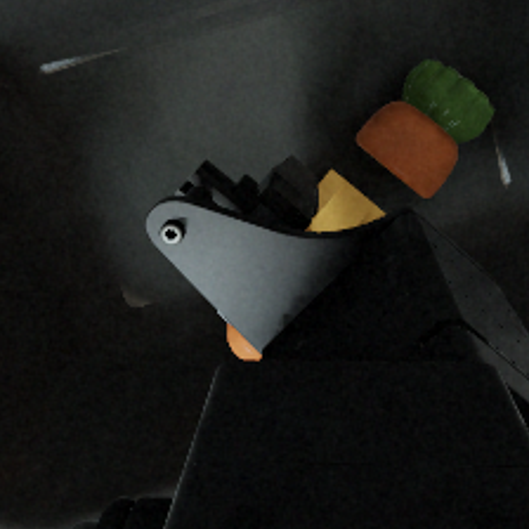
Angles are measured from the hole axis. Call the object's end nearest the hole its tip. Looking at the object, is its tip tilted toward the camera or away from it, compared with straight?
away
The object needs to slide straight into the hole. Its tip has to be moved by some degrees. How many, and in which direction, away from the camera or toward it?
5 degrees, toward the camera.
